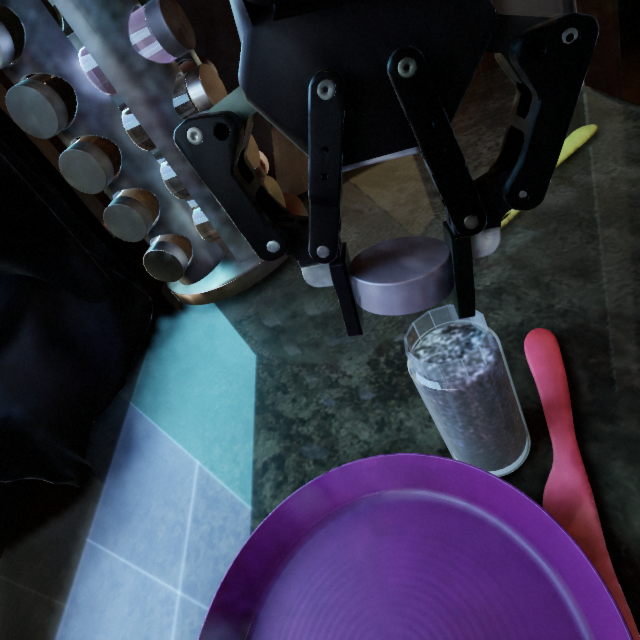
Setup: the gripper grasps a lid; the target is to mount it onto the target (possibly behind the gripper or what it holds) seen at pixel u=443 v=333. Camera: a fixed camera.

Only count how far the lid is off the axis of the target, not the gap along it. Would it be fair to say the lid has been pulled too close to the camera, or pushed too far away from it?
pushed
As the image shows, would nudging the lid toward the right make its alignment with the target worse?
No
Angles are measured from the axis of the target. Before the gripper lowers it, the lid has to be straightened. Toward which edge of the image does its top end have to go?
Left
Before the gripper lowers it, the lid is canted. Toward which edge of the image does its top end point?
Right
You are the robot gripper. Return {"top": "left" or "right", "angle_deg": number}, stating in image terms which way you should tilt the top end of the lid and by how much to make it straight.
{"top": "left", "angle_deg": 12}
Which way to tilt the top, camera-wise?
Toward the camera.
